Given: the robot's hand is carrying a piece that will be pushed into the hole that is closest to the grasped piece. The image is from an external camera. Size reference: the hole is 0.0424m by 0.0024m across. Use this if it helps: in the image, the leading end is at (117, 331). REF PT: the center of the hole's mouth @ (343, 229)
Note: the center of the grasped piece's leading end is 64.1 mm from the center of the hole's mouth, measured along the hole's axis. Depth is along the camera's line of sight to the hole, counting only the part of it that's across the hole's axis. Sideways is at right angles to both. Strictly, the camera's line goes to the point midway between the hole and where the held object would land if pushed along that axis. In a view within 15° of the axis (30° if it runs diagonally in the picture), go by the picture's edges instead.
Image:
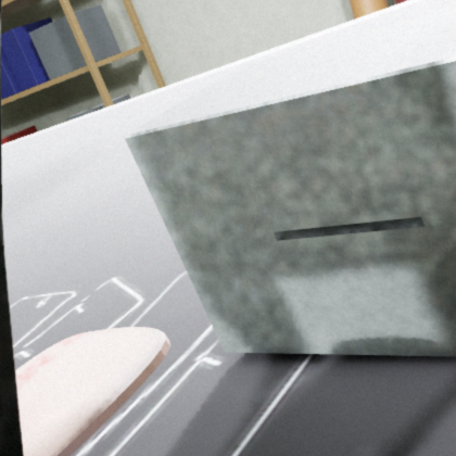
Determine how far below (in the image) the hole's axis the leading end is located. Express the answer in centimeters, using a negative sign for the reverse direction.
-1.42
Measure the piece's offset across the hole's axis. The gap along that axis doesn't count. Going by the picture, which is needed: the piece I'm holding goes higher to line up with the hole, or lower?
lower
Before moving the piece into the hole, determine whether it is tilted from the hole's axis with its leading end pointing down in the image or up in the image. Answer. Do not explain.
up
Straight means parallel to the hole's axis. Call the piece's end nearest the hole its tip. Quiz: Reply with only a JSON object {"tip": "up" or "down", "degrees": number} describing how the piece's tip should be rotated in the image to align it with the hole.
{"tip": "down", "degrees": 5}
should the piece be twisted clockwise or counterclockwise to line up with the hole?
clockwise
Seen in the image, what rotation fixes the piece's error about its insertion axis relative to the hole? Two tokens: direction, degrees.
clockwise 4
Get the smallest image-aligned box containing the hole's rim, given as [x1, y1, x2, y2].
[273, 216, 424, 240]
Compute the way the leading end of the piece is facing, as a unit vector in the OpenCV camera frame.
[0.50, -0.58, 0.64]
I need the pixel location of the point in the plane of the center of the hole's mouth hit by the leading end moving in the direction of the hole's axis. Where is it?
(310, 175)
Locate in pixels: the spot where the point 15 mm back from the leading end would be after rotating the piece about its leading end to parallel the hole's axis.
(55, 381)
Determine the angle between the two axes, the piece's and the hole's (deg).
5
